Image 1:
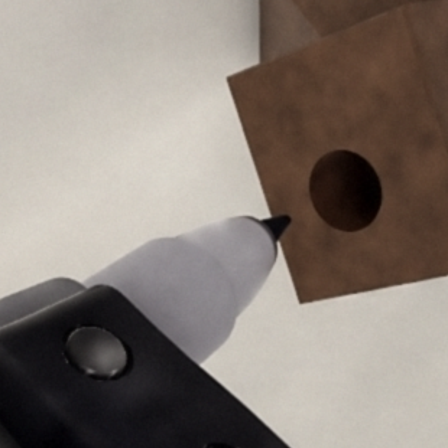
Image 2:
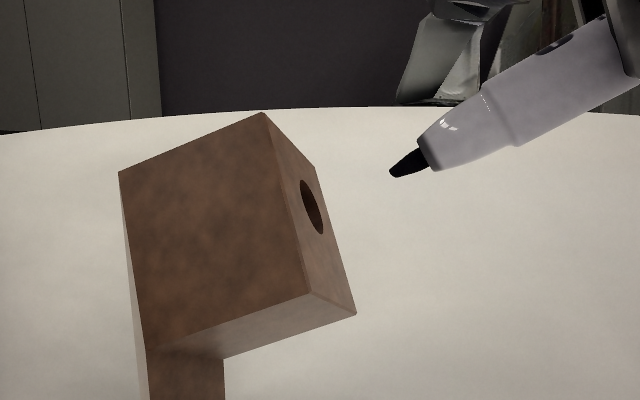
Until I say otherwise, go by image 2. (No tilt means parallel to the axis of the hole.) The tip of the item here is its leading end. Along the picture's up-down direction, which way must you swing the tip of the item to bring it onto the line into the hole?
Upward
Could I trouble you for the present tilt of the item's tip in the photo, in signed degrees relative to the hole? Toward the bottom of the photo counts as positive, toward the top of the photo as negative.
+8°
